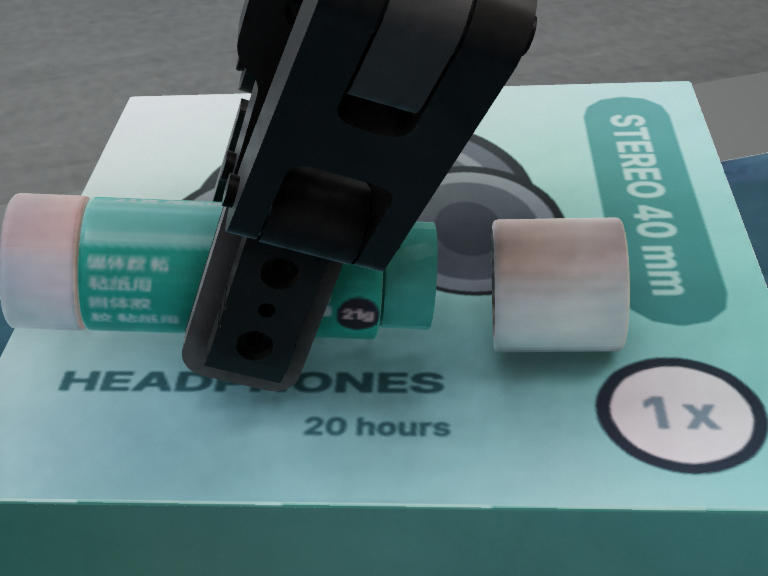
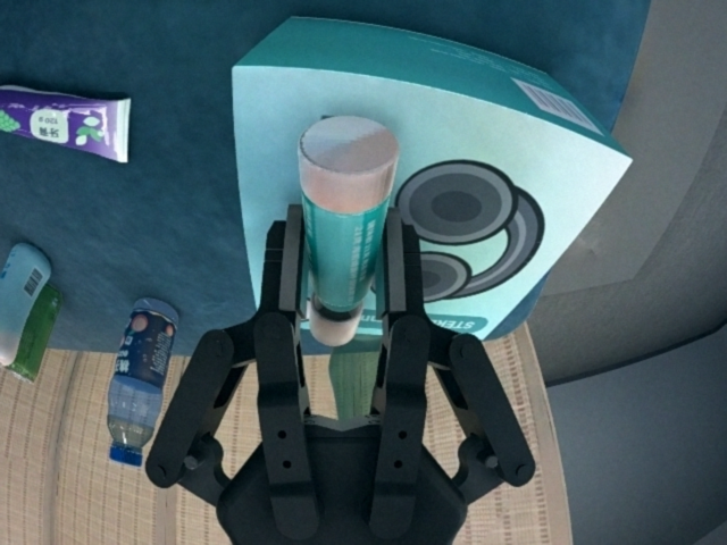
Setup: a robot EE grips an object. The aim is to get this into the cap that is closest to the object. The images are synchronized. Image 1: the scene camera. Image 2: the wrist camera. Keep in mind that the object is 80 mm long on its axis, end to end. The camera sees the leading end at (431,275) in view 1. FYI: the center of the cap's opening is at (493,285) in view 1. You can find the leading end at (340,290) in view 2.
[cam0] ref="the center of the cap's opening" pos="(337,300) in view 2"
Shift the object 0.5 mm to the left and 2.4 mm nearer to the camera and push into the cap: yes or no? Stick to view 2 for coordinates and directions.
No. That move goes the wrong way. Tilt the object's back end 4° to the right and 8° further from the camera, pivoting on its leading end. Move the object 0.5 mm to the left and 2.4 mm further from the camera. Then slide it straight in.
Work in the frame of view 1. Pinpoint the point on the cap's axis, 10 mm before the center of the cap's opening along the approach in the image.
(441,286)
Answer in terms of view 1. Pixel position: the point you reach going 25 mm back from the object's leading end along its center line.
(302,271)
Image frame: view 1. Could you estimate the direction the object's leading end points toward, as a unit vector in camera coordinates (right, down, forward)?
[1.00, 0.04, 0.07]
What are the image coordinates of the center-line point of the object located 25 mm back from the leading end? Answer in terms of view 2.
(342,259)
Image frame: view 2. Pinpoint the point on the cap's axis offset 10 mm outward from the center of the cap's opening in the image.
(339,288)
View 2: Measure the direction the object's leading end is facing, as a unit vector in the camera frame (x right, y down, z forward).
[-0.08, 0.51, 0.86]
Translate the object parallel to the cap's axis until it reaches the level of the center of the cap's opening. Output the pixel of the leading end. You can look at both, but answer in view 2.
(337,304)
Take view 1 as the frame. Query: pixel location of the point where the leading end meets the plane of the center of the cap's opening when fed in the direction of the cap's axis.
(493,275)
